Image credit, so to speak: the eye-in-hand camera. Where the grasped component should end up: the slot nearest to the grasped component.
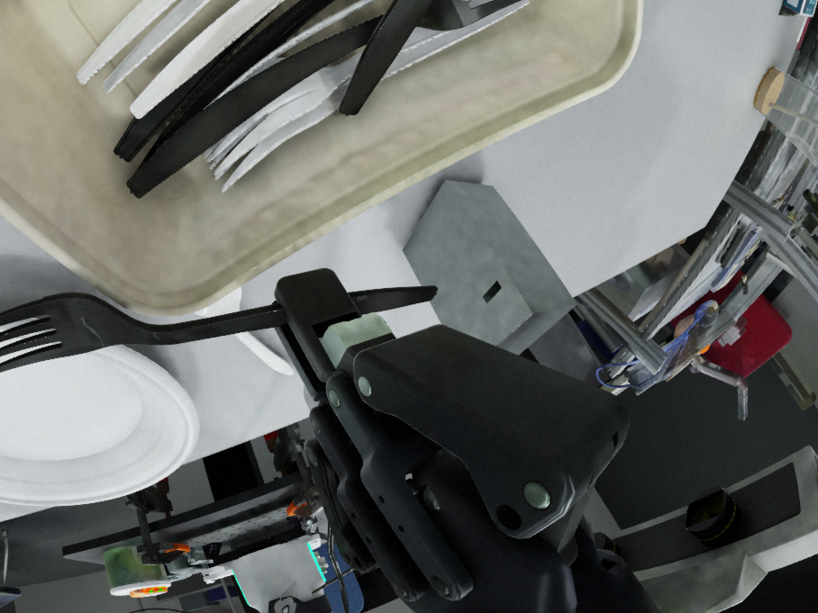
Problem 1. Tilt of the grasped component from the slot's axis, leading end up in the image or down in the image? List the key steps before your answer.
Leading end at [435, 292]
50 mm back along its center line: [324, 310]
If it were straight, that would be at [323, 305]
The difference has a component of 5.4 px down in the image
At about 2.86 px/mm, that's 5.4 / 2.86 = 1.9 mm
Its rear end leans asin(1.9 / 50) = 2° that way, so its leading end points up in the image
=> up
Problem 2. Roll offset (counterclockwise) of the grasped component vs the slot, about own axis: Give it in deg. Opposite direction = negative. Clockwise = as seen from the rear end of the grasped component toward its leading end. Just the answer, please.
+6
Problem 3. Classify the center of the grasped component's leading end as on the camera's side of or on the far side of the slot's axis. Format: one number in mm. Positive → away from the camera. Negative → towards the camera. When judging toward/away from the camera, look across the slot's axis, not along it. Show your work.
Leading end at [435, 292], slot at [491, 292]
Gap along the axis ≈ 30.3 mm
Pushed straight in, it lands at [486, 287]
Its miss has a component of 5.1 px away from the camera
Scale that way ≈ 1.56 px/mm
Offset = 5.1 / 1.56 = 3.3 mm
=> +3.3
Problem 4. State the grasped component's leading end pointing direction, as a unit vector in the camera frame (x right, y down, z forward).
[0.83, -0.14, 0.54]
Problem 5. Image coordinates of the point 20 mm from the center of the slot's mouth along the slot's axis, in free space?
[459, 296]
